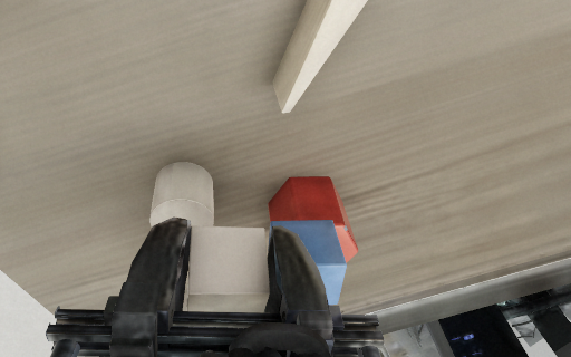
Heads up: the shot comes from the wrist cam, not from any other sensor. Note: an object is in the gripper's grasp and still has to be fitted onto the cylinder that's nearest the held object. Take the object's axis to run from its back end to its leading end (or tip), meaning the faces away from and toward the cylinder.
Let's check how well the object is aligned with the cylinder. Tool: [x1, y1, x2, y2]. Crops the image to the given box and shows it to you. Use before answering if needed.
[90, 110, 320, 340]
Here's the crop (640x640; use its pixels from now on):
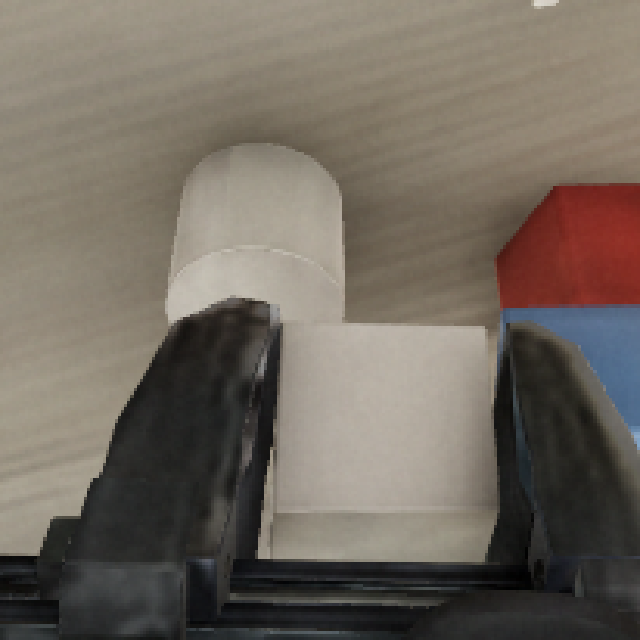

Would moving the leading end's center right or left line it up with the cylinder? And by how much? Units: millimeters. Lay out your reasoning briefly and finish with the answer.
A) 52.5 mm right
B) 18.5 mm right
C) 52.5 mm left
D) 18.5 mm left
Leading end at x=367, y=440, cylinder at x=256, y=311
Gap along the axis ≈ 28.2 mm
Pushed straight on, it lands at x=364, y=316
Its miss has a component of 108.2 px right
Scale that way ≈ 5.84 px/mm
Offset = 108.2 / 5.84 = 18.5 mm
Final answer: D

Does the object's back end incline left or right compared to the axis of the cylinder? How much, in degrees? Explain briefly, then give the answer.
Leading end at x=367, y=440
10 mm back along its center line: x=368, y=497
If it were straight, that would be at x=369, y=490
The difference has a component of 0.3 px left
At about 6.63 px/mm, that's 0.3 / 6.63 = 0.0 mm
Its back end leans asin(0.0 / 10) = 0° that way
Final answer: 0 degrees

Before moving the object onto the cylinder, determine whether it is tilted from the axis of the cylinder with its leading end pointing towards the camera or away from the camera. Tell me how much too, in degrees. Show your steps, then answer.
Leading end at x=367, y=440
10 mm back along its center line: x=368, y=497
If it were straight, that would be at x=369, y=490
The difference has a component of 7.1 px away from the camera
At about 4.24 px/mm, that's 7.1 / 4.24 = 1.7 mm
Its back end leans asin(1.7 / 10) = 10° that way, so its leading end points towards the camera
Final answer: 10 degrees towards
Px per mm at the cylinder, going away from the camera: 4.2
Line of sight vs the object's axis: 59 degrees
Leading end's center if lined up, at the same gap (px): x=247, y=437
